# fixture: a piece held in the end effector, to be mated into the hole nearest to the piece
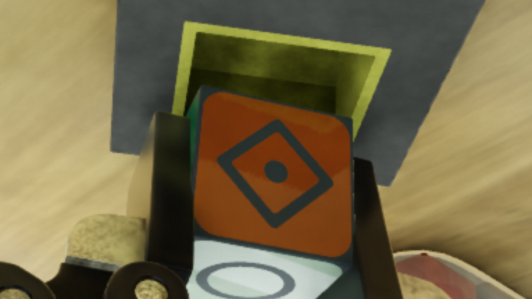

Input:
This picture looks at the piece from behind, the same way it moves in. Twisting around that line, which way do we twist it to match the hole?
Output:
Counterclockwise.
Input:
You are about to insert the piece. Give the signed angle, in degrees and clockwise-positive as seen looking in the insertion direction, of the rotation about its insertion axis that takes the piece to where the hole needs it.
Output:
-10°
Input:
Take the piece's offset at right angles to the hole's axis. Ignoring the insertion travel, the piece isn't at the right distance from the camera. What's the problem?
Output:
It's too far from the camera.
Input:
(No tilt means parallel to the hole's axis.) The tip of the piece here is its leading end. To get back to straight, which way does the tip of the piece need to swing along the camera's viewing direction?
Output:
Away from the camera
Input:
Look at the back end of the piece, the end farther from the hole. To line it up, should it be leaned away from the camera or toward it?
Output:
Toward it
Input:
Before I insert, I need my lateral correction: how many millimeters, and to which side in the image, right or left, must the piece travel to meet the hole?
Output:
3.1 mm, right
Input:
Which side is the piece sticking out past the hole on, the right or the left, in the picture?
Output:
left
